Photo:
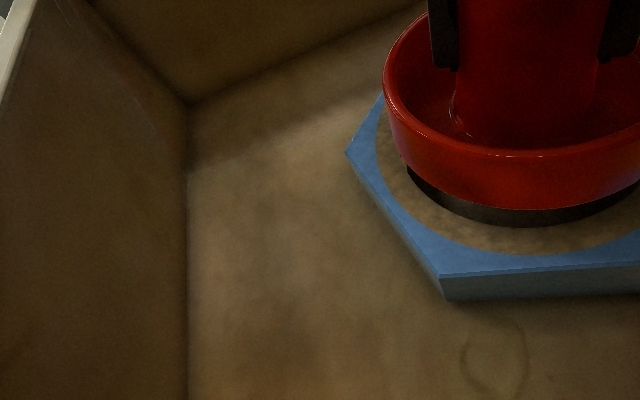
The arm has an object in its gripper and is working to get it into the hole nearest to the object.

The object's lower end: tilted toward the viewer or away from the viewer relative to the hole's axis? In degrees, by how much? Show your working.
If it were straight, the object would be seen about 40° from end-on
It's seen about 47° from end-on
Its top leans 47 - 40 = 7° away from the viewer, so its lower end points toward the viewer
Answer: toward, 7°
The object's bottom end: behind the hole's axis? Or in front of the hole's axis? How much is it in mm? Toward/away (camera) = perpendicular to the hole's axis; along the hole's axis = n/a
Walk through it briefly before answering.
Lower end at (518, 107), hole at (516, 119)
Gap along the axis ≈ 9.6 mm
Pushed straight in, it lands at (517, 128)
Its miss has a component of 8.3 px toward the viewer
Scale that way ≈ 2.55 px/mm
Offset = 8.3 / 2.55 = 3.3 mm
Answer: in front, 3.3 mm
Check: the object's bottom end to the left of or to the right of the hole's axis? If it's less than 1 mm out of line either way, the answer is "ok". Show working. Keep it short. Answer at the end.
Lower end at (518, 107), hole at (516, 119)
Gap along the axis ≈ 9.6 mm
Pushed straight in, it lands at (517, 128)
Its miss has a component of 1.1 px to the right
Scale that way ≈ 3.51 px/mm
Offset = 1.1 / 3.51 = 0.3 mm
Answer: ok
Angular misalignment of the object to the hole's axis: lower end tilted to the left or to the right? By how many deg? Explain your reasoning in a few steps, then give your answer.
Lower end at (518, 107)
30 mm back along its center line: (528, 13)
If it were straight, that would be at (524, 24)
The difference has a component of 3.2 px to the right
At about 4.75 px/mm, that's 3.2 / 4.75 = 0.7 mm
Its top leans asin(0.7 / 30) = 1° that way, so its lower end points to the left
Answer: left, 1°
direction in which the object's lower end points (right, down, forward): [0.30, 0.58, 0.76]
